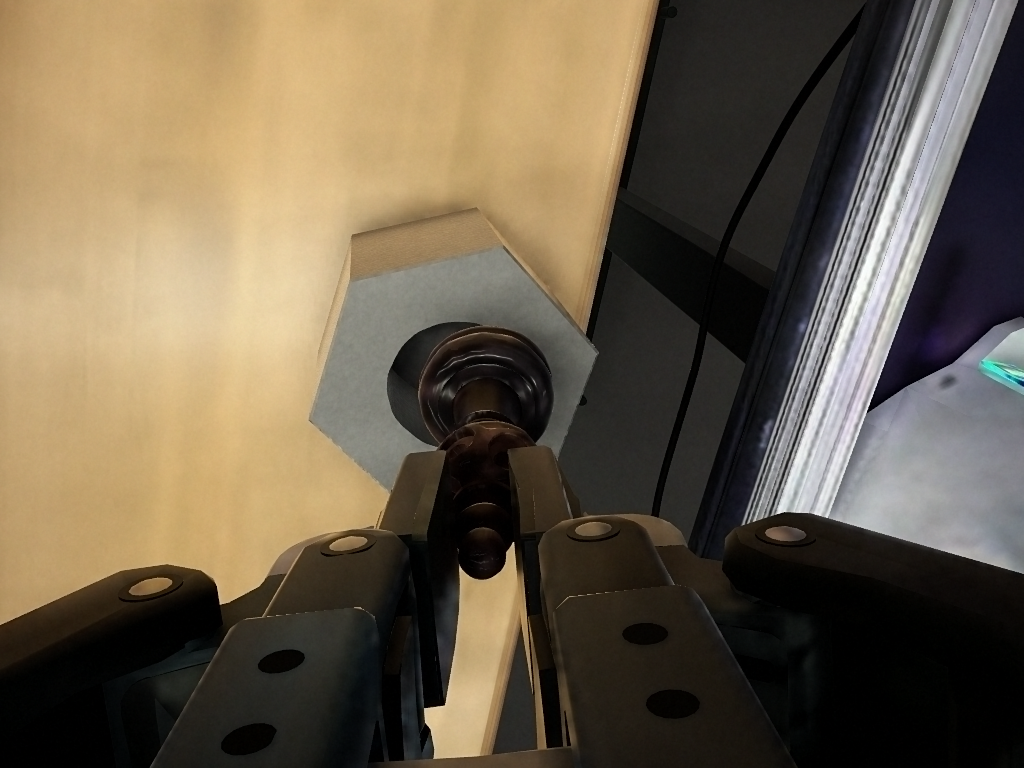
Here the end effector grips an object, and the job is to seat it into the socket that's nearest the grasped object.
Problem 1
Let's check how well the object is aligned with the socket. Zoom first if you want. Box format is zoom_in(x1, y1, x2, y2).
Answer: zoom_in(290, 100, 770, 580)
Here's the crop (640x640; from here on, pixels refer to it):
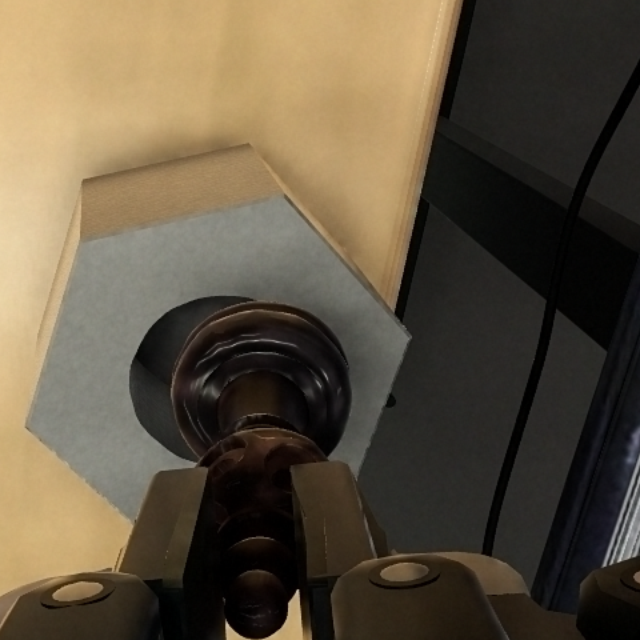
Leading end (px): [262, 381]
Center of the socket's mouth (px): [221, 382]
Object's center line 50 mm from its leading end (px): [260, 535]
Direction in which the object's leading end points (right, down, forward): [-0.02, -0.37, 0.93]
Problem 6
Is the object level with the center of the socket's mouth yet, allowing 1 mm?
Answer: No
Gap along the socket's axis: 17 mm
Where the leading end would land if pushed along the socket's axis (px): [249, 347]
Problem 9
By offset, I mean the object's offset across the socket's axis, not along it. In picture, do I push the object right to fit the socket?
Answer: No
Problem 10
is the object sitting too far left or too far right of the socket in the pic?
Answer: too far right
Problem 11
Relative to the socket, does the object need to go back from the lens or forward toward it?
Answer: Back from the lens, 4 mm.
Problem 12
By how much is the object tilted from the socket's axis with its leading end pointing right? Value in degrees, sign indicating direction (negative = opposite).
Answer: 7.8
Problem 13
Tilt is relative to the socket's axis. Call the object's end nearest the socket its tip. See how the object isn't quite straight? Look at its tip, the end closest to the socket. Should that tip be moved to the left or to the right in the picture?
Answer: Left
